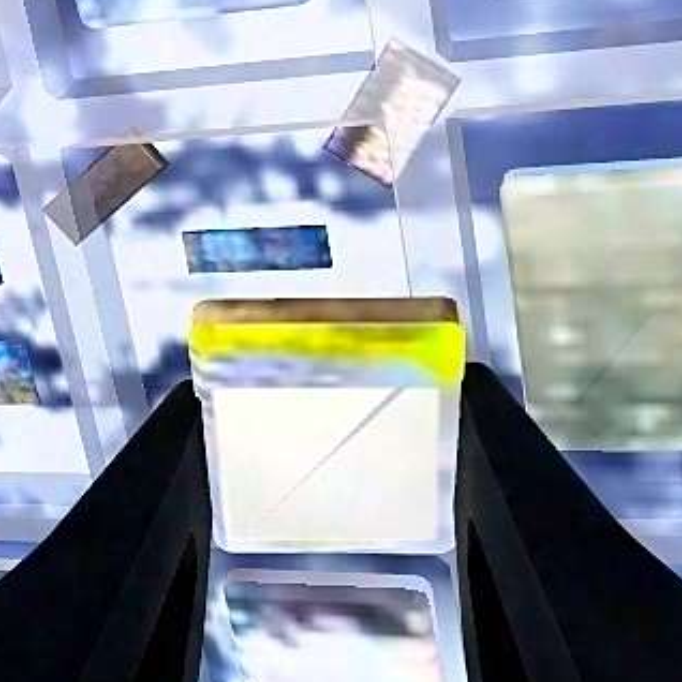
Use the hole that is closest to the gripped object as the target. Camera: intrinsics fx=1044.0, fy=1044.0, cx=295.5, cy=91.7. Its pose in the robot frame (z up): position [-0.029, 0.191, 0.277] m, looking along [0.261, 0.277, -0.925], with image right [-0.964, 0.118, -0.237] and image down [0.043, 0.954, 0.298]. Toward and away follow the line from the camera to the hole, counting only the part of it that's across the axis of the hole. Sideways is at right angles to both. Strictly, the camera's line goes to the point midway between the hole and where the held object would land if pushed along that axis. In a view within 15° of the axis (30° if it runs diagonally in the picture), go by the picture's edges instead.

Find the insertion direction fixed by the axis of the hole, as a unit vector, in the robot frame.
[0.00, 0.00, -1.00]
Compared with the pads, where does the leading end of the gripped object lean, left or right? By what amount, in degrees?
0°
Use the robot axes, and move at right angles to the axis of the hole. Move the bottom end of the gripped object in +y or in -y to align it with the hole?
-y
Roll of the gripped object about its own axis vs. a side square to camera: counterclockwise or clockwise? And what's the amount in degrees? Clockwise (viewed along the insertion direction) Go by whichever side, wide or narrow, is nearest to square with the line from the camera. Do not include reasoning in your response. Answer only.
counterclockwise, 3°
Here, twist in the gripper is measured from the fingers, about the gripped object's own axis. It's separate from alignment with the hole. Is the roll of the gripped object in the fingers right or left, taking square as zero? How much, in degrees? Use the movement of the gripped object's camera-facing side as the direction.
left, 1°
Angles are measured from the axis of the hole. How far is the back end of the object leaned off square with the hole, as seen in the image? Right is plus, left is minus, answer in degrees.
14°
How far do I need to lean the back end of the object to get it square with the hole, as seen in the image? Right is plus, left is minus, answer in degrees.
-14°
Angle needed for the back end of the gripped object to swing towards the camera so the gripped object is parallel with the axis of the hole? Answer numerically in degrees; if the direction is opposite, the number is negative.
7
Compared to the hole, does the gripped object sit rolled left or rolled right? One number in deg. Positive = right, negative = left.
8
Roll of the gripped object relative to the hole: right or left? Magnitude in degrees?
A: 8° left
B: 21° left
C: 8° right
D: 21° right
C
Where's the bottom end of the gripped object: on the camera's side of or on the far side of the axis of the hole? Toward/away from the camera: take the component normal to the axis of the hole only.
far side
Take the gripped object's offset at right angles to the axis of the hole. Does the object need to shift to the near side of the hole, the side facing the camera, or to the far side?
near
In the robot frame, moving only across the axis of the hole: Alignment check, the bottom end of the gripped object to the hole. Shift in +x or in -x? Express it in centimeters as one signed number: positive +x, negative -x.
0.96
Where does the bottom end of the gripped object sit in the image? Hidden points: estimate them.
x=331, y=412
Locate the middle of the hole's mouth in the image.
x=252, y=333
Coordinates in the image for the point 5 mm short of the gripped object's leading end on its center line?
x=330, y=450
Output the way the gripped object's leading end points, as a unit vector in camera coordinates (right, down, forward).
[0.04, -0.49, 0.87]
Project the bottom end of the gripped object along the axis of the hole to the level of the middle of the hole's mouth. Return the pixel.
x=342, y=382
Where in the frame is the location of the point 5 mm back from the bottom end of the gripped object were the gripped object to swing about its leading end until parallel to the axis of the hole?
x=320, y=441
